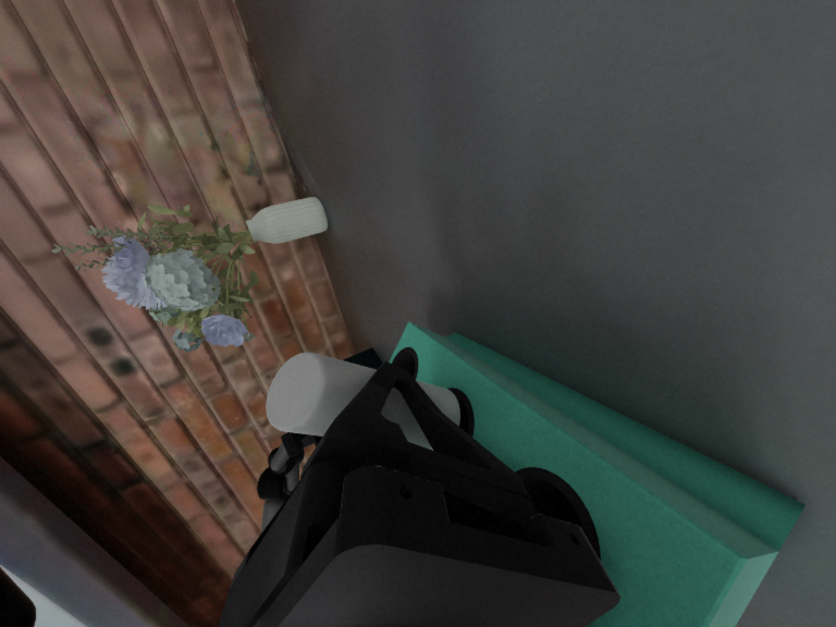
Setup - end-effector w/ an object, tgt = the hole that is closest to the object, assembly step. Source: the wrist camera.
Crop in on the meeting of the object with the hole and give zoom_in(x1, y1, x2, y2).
zoom_in(230, 220, 560, 550)
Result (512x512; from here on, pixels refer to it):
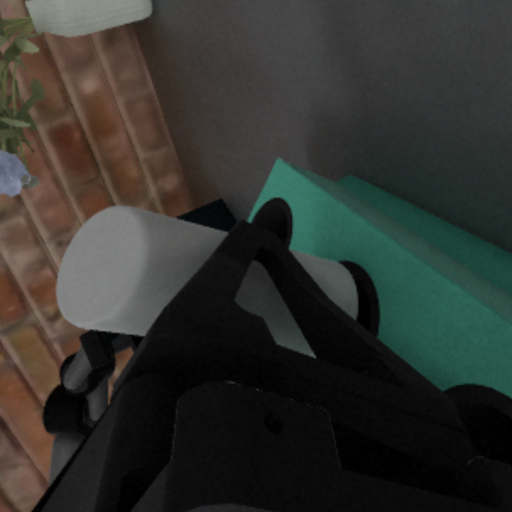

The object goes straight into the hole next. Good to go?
Not yet. Shift the object 3.0 mm toward the bottom of the picture. Then guide it straight in.

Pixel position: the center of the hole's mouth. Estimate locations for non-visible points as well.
[336, 319]

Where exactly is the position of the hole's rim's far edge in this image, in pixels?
[308, 312]

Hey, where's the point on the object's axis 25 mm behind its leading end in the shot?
[272, 297]

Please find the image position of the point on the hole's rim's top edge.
[344, 271]

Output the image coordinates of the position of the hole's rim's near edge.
[370, 327]

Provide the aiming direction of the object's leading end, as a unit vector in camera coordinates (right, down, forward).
[0.80, 0.33, 0.51]

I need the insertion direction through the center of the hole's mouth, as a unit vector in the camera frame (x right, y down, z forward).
[0.79, 0.35, 0.50]

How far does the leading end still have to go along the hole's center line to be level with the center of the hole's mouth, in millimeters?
5.0 mm

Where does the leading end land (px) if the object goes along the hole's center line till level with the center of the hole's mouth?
[337, 310]
